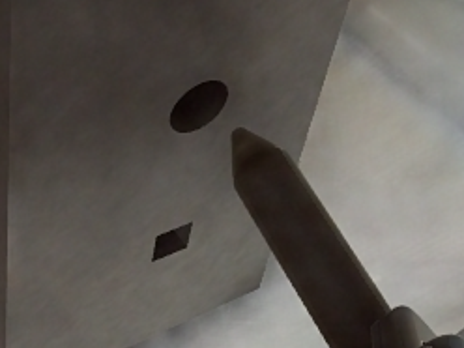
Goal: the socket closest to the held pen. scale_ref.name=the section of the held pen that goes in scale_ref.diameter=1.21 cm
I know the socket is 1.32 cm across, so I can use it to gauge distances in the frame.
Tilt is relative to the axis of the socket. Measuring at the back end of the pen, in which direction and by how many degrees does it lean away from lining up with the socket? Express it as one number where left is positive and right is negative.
+5°
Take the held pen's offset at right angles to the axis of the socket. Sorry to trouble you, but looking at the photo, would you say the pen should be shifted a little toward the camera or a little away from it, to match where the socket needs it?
toward
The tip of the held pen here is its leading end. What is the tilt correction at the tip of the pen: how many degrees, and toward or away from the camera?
13° toward the camera
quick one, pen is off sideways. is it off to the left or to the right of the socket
to the right
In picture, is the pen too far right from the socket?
Yes
